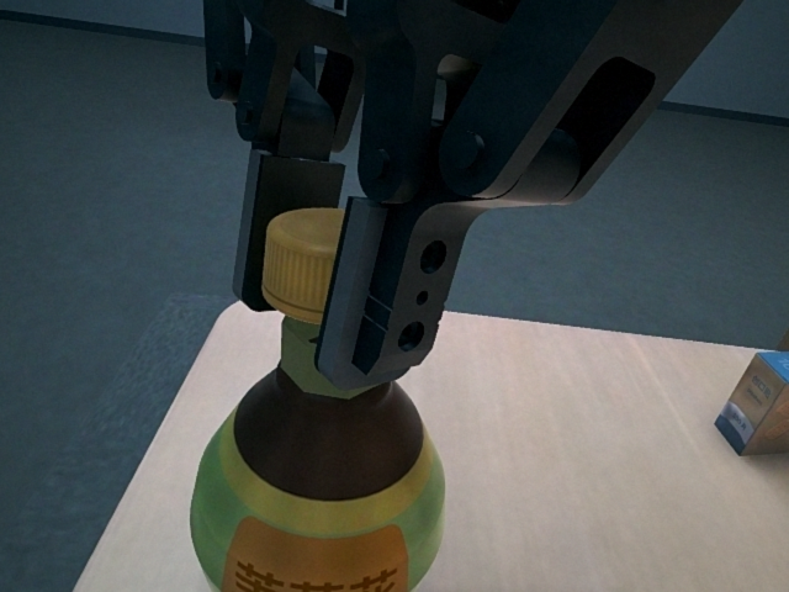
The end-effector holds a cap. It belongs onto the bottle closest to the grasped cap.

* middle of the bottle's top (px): (339, 318)
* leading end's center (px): (333, 294)
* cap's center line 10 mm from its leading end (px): (336, 254)
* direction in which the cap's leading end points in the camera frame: [-0.12, 0.90, 0.42]
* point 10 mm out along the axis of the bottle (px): (342, 281)
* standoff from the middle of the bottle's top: 0.51 cm
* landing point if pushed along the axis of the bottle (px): (331, 313)
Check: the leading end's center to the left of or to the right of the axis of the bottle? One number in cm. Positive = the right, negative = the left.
-0.18
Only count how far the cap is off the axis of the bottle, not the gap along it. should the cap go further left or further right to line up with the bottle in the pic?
further right
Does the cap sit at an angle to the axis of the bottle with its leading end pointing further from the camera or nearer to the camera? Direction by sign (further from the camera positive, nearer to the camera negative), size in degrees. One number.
-7.0
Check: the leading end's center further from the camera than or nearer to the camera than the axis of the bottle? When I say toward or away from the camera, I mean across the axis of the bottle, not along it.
further
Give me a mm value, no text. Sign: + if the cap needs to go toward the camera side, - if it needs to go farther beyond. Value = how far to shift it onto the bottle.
1.8
